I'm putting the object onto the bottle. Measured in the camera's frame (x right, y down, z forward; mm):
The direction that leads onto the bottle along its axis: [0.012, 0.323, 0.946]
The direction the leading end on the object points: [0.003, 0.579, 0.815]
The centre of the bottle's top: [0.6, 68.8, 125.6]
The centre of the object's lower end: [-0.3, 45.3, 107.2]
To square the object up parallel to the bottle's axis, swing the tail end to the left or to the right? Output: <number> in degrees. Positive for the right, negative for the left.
0

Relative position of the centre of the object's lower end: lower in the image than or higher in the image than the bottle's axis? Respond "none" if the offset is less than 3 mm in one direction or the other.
Higher

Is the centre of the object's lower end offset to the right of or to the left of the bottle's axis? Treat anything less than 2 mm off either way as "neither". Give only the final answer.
neither

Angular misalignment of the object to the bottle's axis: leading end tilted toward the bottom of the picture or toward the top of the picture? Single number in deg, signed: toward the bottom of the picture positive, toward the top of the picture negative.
17
